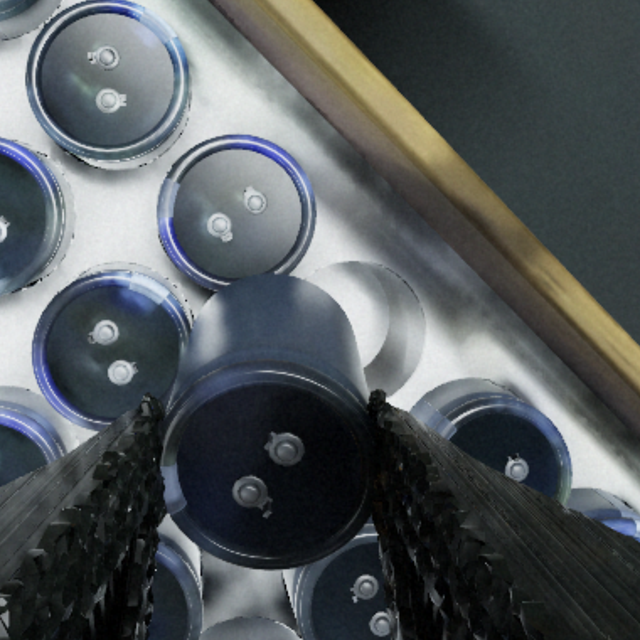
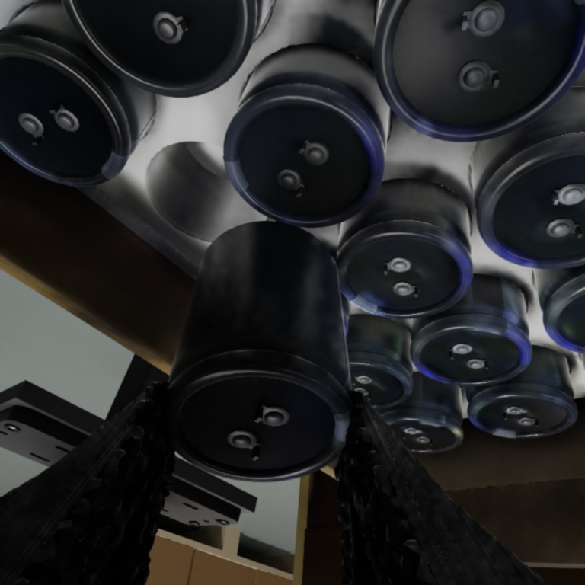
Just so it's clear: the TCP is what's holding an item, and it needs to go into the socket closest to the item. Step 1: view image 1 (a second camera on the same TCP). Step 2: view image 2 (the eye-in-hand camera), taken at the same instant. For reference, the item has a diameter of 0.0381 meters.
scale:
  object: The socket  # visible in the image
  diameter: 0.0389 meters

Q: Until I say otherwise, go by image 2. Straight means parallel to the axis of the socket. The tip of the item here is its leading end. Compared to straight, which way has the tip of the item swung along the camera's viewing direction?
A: Away from the camera
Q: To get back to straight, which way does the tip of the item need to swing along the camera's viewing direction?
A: Toward the camera
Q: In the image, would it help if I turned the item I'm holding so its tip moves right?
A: Yes
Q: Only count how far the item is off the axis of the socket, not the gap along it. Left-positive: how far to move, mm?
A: 24.9 mm
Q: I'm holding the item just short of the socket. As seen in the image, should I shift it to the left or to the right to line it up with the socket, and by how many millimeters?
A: To the left, 24.9 mm
